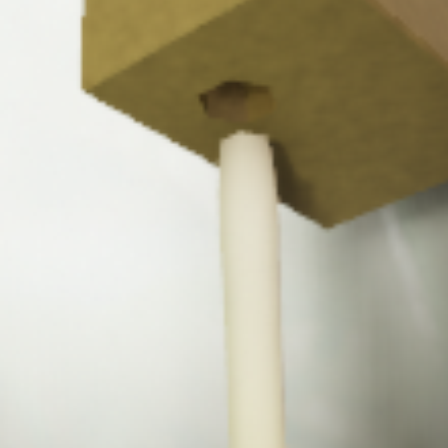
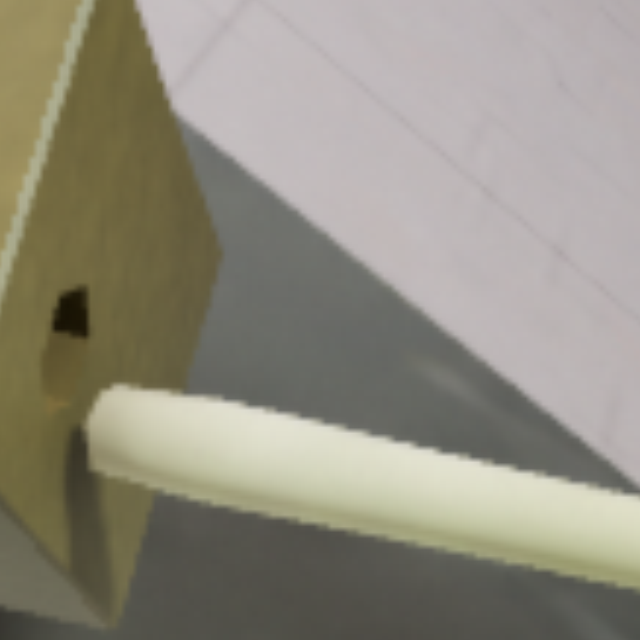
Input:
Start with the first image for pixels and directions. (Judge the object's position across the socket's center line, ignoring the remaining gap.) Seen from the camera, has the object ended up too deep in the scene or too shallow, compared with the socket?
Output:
Too deep
